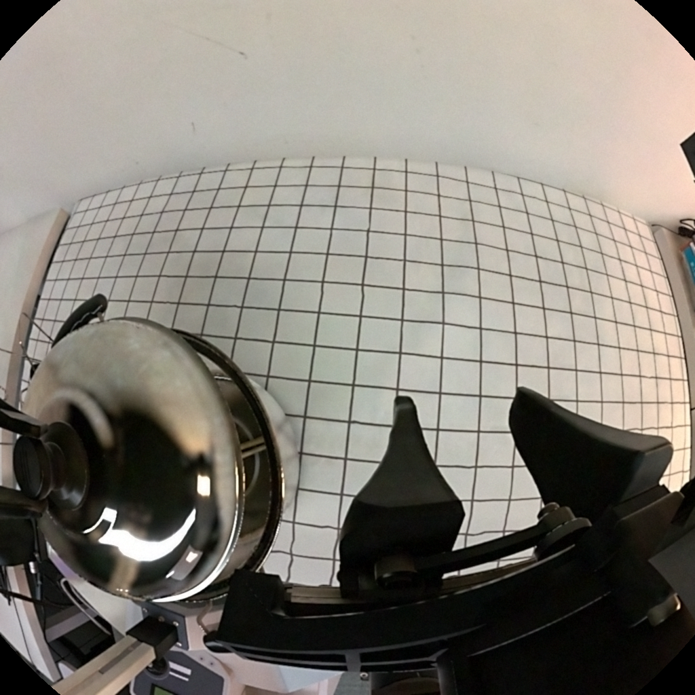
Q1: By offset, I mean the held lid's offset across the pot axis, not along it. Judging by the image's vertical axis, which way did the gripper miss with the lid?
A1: Up

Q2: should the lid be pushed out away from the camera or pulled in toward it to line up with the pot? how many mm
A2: pulled in toward the camera, 12.2 mm
